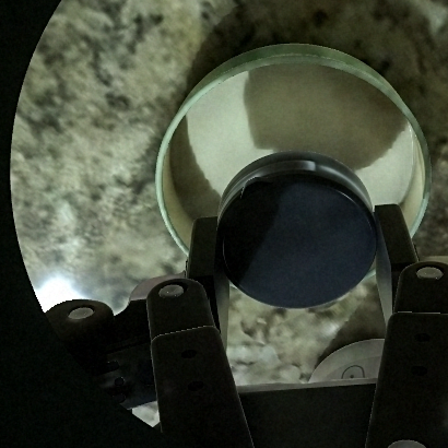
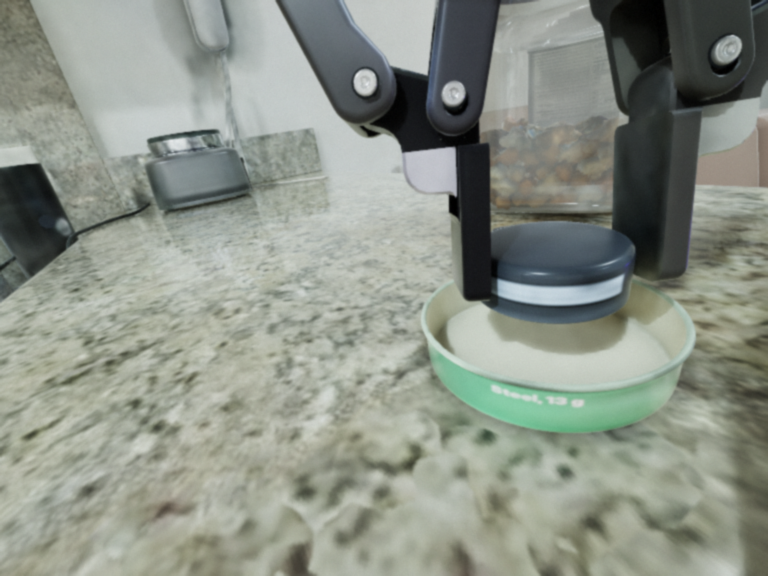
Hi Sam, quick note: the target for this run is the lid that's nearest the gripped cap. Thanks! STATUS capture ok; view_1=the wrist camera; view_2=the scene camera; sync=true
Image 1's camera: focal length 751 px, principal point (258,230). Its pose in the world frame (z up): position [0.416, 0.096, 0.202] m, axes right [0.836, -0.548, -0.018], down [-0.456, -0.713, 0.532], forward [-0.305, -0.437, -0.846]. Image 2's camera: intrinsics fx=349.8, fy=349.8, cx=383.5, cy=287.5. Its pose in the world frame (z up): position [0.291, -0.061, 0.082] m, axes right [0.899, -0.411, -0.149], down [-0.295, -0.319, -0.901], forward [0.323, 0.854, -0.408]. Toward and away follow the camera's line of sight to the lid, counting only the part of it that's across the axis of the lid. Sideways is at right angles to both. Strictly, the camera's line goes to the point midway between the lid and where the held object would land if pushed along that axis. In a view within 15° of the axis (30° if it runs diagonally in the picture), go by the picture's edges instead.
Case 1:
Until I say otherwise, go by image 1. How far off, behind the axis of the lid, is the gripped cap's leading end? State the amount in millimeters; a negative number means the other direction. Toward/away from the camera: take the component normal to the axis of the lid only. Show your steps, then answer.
Image 1: leading end at (295,218), lid at (292,189)
Image 2: leading end at (545,287), lid at (539,306)
Let g be the gap along the axis, d the offset away from image 1's camera, and s the offset to the right in image 1
s ≈ 0.3 mm
In image 1 it looks 7.4 mm out along the axis: 0.49 g + 0.87 d = 7.4
In image 2 it looks 5.7 mm out along the axis: 0.88 g - 0.46 d + 0.14 s = 5.7
Solving: g = 8.4 mm, d = 3.8 mm
=> +3.8
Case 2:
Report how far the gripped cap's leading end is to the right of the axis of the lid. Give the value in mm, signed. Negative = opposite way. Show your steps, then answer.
Leading end at (295,218), lid at (292,189)
Gap along the axis ≈ 8.4 mm
Pushed straight in, it lands at (294,202)
Its miss has a component of 1.0 px to the right
Scale that way ≈ 3.72 px/mm
Offset = 1.0 / 3.72 = 0.3 mm
=> +0.3
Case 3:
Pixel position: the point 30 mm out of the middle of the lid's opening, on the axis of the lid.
(295,252)
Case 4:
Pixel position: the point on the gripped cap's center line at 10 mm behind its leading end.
(296,239)
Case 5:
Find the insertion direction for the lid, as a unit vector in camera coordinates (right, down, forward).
[0.02, -0.53, 0.85]
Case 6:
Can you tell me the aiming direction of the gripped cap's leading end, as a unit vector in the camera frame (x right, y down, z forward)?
[0.01, -0.55, 0.83]
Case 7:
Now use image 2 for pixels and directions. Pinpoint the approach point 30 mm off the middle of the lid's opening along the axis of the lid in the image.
(542,211)
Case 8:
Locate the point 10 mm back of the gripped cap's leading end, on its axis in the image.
(547,255)
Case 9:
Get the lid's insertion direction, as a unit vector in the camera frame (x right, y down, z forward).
[0.15, 0.90, 0.41]
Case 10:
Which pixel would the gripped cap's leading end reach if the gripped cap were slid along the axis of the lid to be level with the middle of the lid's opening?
(544,312)
